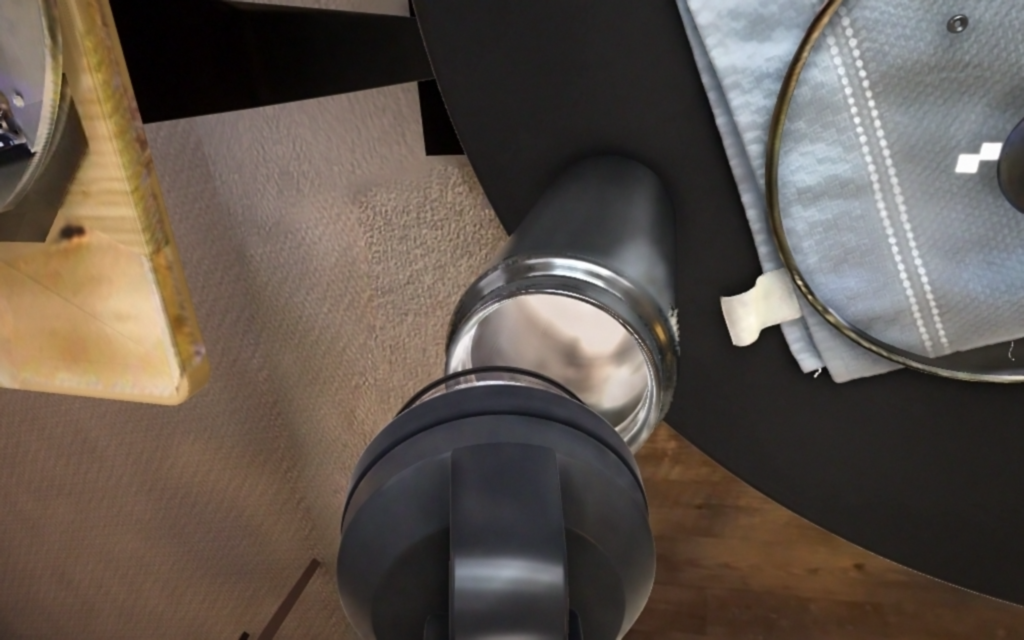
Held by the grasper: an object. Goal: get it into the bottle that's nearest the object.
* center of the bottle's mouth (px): [548, 391]
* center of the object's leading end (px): [494, 463]
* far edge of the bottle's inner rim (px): [518, 468]
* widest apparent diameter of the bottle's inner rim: 207 px
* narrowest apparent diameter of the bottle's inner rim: 176 px
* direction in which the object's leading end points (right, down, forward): [-0.05, -0.38, 0.92]
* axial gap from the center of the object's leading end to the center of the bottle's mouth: 31 mm
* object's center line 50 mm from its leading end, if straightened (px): [441, 595]
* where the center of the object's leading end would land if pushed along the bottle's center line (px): [516, 408]
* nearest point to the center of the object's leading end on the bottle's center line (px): [530, 445]

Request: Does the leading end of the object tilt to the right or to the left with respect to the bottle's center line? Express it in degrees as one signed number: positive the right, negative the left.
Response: -14

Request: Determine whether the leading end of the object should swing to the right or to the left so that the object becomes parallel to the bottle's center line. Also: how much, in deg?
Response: right, 14 degrees

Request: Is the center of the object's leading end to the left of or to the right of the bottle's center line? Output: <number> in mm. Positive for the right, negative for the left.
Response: -8

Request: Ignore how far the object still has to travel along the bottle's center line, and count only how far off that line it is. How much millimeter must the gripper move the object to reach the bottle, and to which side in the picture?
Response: 8 mm to the right

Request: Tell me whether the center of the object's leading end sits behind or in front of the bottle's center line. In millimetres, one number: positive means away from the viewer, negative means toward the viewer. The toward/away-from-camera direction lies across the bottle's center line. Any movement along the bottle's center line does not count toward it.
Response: 11

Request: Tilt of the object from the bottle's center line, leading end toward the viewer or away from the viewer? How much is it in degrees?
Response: away, 6 degrees

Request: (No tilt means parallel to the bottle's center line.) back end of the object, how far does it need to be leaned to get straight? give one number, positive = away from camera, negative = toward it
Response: +6°
